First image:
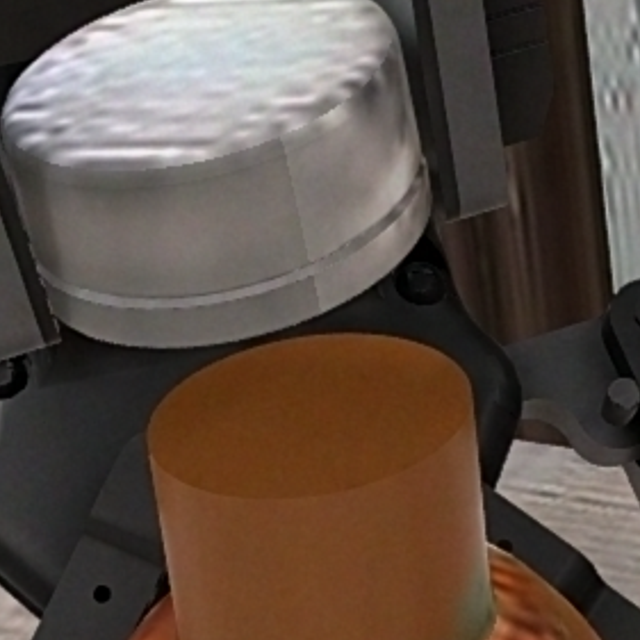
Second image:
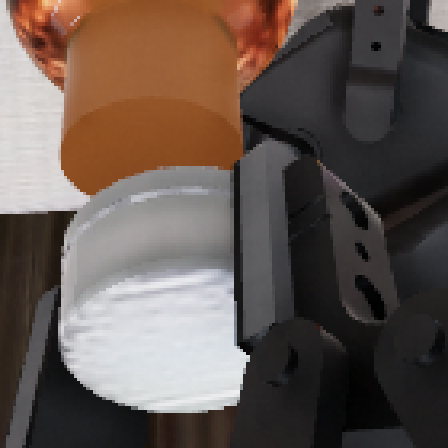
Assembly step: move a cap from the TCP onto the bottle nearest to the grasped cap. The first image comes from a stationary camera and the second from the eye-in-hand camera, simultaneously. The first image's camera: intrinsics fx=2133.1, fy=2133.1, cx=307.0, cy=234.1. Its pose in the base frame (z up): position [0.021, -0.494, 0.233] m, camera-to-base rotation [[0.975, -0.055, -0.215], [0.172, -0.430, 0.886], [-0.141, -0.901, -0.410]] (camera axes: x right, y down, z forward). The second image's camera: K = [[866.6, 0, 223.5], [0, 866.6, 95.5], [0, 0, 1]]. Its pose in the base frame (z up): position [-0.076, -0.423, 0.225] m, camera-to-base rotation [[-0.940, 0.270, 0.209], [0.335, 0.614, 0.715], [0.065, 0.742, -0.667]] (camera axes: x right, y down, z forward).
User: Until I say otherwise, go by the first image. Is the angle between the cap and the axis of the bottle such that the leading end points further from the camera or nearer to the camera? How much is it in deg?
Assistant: 6 degrees further

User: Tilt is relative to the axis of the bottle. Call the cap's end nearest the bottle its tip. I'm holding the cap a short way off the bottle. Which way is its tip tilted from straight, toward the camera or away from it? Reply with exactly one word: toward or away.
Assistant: away

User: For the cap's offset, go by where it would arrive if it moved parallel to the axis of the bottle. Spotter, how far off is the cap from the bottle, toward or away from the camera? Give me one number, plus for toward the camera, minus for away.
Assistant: -3.1 mm

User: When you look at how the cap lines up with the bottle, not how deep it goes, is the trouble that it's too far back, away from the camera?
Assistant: Yes

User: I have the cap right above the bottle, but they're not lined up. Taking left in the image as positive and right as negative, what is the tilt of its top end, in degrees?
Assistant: 4°

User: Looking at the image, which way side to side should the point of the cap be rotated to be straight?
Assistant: Left
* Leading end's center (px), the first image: [233, 232]
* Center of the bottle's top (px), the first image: [308, 410]
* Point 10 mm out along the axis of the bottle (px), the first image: [294, 325]
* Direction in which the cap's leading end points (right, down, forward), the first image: [0.20, 0.84, 0.50]
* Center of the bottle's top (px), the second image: [152, 158]
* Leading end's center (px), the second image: [185, 249]
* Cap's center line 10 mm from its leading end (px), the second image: [187, 298]
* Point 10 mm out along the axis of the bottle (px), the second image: [152, 203]
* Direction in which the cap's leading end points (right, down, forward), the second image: [-0.07, -0.65, 0.75]
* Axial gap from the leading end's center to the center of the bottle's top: 20.0 mm
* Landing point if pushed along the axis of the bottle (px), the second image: [181, 156]
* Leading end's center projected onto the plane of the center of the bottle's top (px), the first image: [263, 404]
